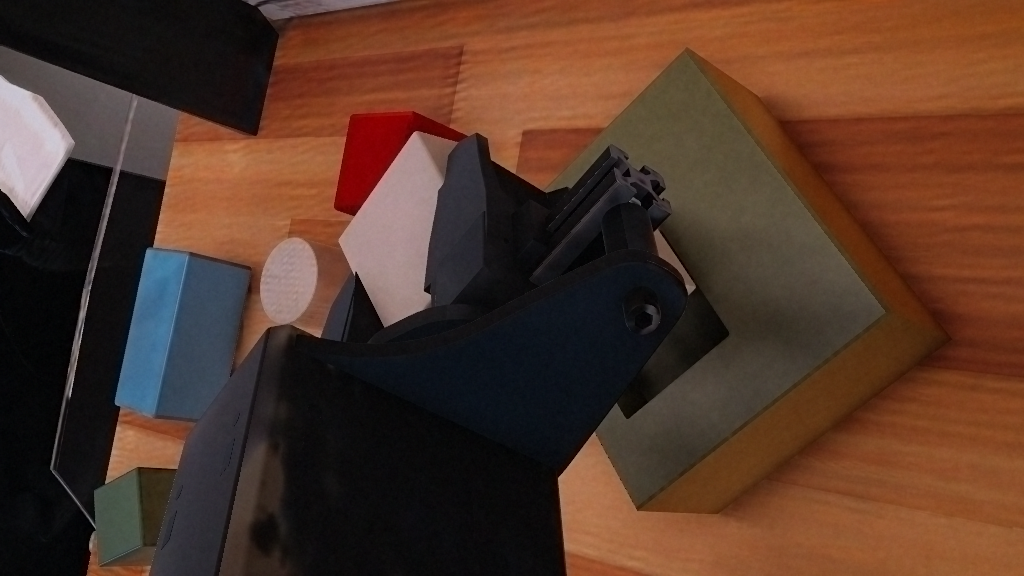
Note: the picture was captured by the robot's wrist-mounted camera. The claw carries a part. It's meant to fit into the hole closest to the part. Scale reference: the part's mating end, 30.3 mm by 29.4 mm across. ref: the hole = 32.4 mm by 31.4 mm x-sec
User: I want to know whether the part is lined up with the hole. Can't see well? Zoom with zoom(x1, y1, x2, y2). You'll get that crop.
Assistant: zoom(300, 20, 830, 550)
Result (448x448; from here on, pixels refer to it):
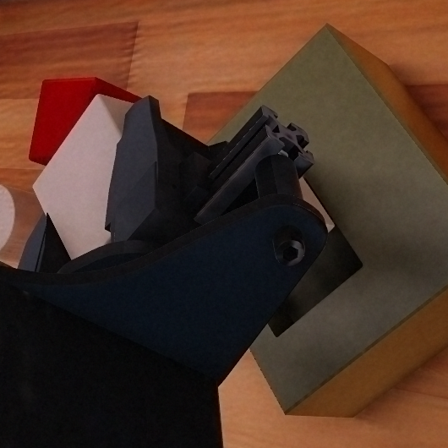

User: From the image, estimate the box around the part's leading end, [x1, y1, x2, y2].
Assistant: [215, 143, 337, 301]

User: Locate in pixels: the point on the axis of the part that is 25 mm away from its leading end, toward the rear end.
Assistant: [206, 211]

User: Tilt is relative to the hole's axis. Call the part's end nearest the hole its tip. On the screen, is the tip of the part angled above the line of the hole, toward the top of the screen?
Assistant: Yes

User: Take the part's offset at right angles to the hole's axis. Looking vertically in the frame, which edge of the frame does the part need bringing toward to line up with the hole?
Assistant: The bottom edge

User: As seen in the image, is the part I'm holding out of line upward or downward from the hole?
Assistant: upward

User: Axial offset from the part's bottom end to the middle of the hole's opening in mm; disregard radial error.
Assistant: 10.1 mm

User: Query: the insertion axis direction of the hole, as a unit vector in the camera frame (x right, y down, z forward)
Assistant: [0.63, 0.18, 0.76]

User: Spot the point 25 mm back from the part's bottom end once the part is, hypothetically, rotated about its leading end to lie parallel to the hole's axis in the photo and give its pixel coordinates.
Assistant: [215, 204]

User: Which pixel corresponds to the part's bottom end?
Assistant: [272, 222]

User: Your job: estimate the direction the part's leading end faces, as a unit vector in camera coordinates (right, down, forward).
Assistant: [0.72, 0.11, 0.68]

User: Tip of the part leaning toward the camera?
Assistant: Yes

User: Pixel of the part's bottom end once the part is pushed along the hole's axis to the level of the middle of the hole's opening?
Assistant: [292, 229]

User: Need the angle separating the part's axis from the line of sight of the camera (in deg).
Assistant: 41
